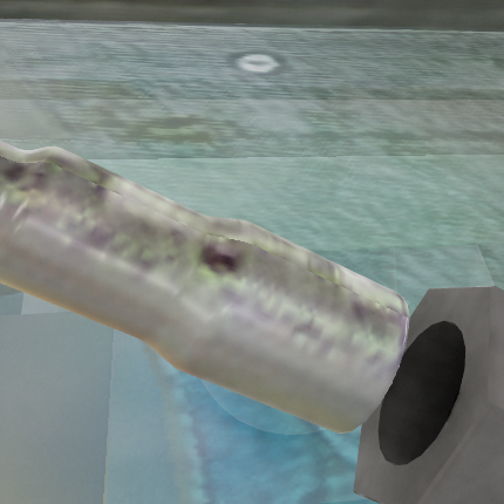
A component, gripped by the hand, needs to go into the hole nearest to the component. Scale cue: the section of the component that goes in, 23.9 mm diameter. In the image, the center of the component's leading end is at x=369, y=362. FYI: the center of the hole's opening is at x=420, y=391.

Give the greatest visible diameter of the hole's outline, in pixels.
153 px

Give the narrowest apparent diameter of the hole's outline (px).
69 px

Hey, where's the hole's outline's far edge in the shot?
x=390, y=378

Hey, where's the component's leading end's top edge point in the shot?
x=400, y=294

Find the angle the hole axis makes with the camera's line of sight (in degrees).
63°

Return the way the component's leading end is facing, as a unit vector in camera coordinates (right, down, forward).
[0.81, 0.43, 0.40]

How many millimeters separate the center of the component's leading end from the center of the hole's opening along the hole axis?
11.1 mm

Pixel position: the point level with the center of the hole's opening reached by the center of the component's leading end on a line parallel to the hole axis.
x=426, y=387

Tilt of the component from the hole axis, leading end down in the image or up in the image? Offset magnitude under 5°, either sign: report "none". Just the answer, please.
none

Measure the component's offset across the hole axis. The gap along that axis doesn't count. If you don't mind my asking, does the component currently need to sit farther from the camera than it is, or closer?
farther

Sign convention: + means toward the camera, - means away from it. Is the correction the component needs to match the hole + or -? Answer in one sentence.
The correction is -.
